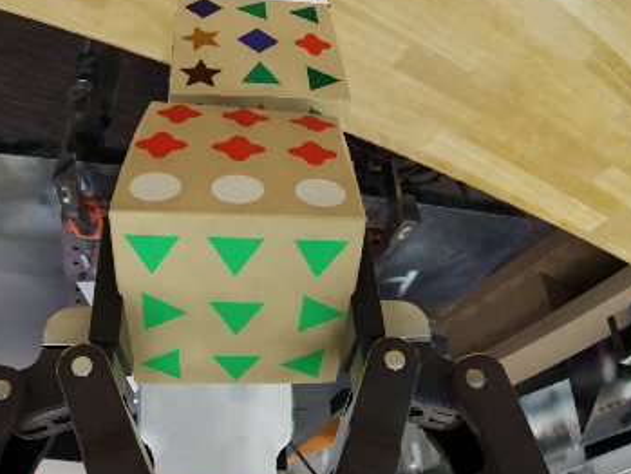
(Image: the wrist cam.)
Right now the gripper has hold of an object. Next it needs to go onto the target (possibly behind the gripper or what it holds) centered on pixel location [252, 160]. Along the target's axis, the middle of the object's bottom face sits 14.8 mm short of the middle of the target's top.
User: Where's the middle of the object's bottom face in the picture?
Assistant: [234, 188]
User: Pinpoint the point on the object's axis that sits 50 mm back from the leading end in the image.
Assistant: [238, 294]
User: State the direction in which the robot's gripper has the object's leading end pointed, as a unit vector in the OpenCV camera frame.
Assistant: [-0.04, -0.59, 0.81]
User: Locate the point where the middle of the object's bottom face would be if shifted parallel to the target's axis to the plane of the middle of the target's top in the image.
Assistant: [233, 153]
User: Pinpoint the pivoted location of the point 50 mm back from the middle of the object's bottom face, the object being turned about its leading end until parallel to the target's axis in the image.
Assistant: [238, 333]
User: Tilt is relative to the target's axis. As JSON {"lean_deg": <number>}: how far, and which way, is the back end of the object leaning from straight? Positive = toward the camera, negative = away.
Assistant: {"lean_deg": 19.1}
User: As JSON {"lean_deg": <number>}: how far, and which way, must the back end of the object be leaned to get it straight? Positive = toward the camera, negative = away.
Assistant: {"lean_deg": -19.1}
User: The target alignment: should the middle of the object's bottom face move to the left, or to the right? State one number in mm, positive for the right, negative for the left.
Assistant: 6.2
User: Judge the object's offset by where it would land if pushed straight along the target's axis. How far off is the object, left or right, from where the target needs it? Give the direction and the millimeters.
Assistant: 6.2 mm left
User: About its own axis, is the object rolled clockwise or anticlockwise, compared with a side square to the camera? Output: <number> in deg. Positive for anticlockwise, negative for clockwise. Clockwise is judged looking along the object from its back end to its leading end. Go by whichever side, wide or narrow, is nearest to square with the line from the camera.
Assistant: -6.9
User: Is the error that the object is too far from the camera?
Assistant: No
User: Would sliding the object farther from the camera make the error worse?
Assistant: No
